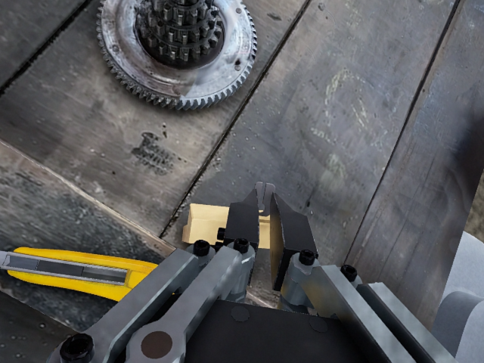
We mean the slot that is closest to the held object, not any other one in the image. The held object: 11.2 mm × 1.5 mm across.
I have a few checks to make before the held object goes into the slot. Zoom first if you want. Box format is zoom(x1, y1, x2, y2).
zoom(210, 180, 310, 280)
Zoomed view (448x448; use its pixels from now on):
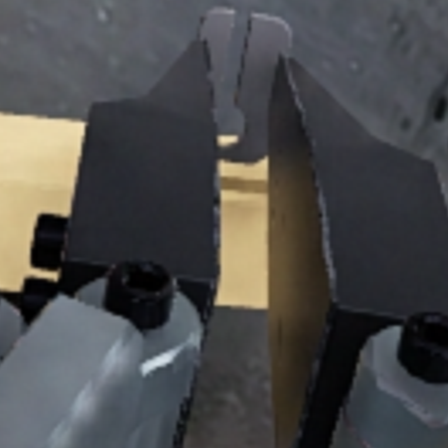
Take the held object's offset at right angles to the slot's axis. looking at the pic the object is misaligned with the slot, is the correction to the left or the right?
to the right
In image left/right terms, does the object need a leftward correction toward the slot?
No
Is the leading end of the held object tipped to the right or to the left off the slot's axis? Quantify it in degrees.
1° left
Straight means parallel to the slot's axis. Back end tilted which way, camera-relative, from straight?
Toward the camera.
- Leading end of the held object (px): (220, 159)
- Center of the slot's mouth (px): (224, 183)
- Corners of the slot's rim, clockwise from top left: (161, 170), (275, 181), (288, 196), (171, 185)
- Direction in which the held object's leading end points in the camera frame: [-0.16, 0.95, 0.26]
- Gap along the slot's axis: 3 mm
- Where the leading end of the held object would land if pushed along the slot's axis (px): (216, 182)
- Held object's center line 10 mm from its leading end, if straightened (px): (234, 82)
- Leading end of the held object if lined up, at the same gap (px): (228, 160)
